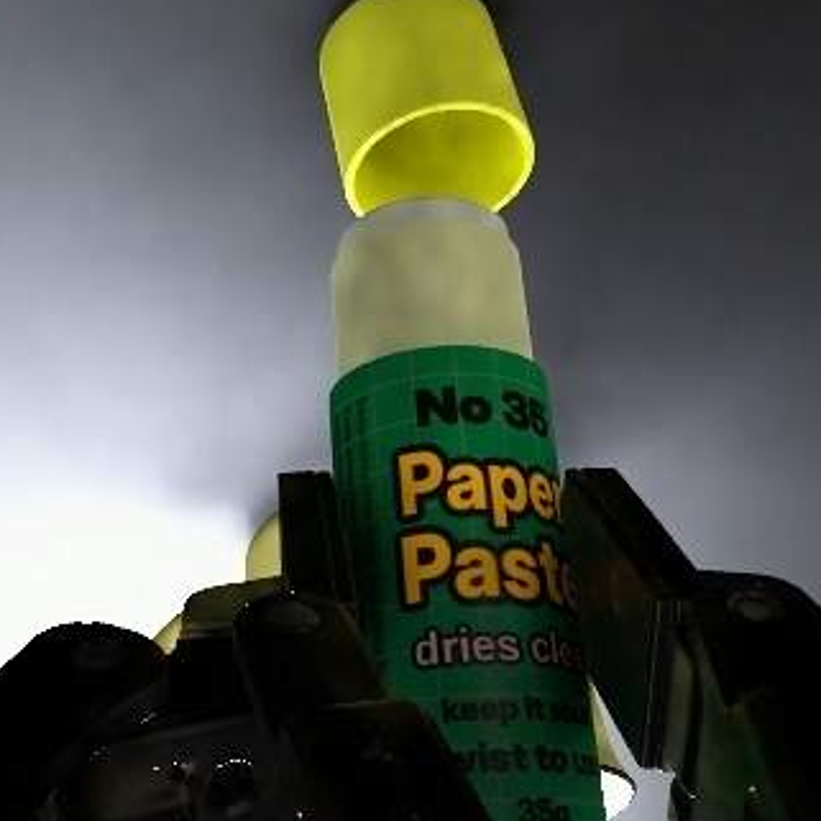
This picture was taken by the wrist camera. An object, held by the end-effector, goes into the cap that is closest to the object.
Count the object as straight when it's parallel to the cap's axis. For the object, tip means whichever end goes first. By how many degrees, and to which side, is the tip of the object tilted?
8° to the right
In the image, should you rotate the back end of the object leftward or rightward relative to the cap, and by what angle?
Rightward, 8°
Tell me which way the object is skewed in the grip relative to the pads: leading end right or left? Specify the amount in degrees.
0 degrees
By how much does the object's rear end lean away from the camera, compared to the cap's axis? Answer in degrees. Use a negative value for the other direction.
7
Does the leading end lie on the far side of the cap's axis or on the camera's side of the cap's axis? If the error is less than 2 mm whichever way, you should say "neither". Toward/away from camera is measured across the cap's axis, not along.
Camera's side
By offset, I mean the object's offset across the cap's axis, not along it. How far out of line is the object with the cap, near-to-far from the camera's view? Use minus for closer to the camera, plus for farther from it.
-9 mm
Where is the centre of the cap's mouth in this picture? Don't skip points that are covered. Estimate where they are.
(439, 173)
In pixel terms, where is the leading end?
(421, 240)
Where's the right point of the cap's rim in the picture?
(526, 148)
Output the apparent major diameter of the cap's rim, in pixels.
177
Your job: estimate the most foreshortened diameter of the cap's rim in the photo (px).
114
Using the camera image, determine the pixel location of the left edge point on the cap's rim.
(355, 198)
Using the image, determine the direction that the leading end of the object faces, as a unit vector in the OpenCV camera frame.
[-0.03, -0.91, 0.42]
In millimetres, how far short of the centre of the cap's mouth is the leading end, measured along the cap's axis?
19 mm
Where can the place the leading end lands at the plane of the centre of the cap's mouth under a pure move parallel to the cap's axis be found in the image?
(397, 148)
